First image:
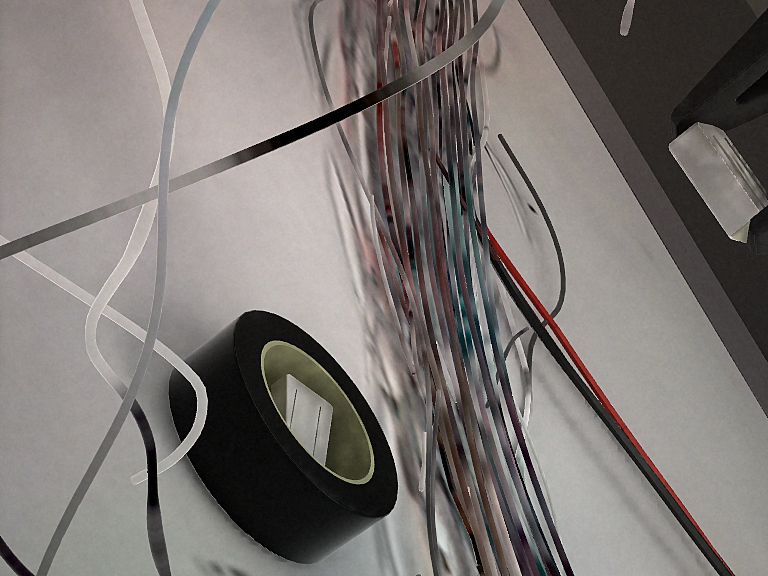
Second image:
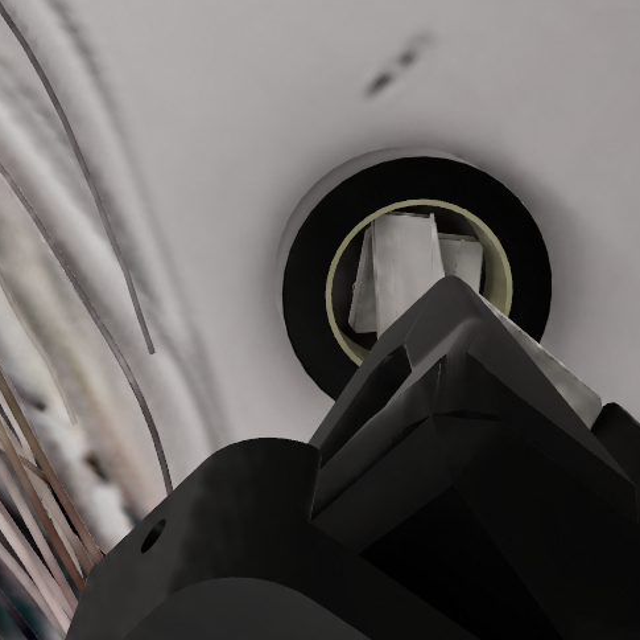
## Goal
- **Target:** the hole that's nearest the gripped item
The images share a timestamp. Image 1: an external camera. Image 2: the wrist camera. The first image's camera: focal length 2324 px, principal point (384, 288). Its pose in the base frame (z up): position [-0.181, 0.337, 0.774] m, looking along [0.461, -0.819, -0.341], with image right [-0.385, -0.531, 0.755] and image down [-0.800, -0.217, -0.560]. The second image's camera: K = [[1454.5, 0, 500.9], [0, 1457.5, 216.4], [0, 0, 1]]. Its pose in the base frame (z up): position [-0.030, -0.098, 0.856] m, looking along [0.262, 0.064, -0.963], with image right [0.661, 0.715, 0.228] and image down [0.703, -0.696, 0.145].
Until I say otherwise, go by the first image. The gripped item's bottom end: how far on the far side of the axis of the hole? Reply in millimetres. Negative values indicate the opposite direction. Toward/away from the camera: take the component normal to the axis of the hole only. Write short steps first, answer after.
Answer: The first image: leading end at (710, 194), hole at (318, 411)
The second image: leading end at (484, 392), hole at (420, 293)
Let g be the gap along the axis, d the offset away from the first image's camera, and s the offset downward in the first image
s ≈ 11.7 mm
In the first image it looks 95.0 mm out along the axis: 0.92 g + 0.39 d = 95.0
In the second image it looks -2.5 mm across the axis (right is positive): -0.87 d - 0.5 s = -2.5
Solving: g = 104.9 mm, d = -3.9 mm
Answer: -3.9
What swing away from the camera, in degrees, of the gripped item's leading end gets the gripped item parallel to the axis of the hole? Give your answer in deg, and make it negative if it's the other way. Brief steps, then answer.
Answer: If it were straight, the gripped item would be seen about 78° from end-on
It's seen about 80° from end-on
Its tail end leans 80 - 78 = 2° away from the camera, so its leading end points towards the camera
Answer: 2
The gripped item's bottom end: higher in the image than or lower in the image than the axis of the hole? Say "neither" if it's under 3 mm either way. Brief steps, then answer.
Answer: Leading end at (710, 194), hole at (318, 411)
Gap along the axis ≈ 105.0 mm
Pushed straight in, it lands at (343, 456)
Its miss has a component of 50.9 px down in the image
Scale that way ≈ 4.34 px/mm
Offset = 50.9 / 4.34 = 11.7 mm
Answer: Lower
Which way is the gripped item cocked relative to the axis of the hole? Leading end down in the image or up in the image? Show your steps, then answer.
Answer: Leading end at (710, 194)
10 mm back along its center line: (746, 165)
If it were straight, that would be at (747, 167)
The difference has a component of 2.2 px up in the image
At about 4.71 px/mm, that's 2.2 / 4.71 = 0.5 mm
Its tail end leans asin(0.5 / 10) = 3° that way, so its leading end points down in the image
Answer: Down
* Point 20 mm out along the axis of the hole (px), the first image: (384, 364)
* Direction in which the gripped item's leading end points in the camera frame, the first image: [-0.74, 0.60, 0.31]
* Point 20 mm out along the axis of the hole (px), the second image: (438, 313)
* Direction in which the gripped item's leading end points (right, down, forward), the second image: [-0.26, -0.19, 0.95]
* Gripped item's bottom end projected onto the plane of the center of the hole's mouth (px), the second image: (373, 259)
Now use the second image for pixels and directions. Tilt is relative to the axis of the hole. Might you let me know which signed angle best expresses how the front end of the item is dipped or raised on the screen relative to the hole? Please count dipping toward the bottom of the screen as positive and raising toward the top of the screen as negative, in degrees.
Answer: -3°
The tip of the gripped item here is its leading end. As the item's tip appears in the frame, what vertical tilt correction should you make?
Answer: Tip tilted down
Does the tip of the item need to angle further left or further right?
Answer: Further right
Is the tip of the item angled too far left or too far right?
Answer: Too far left
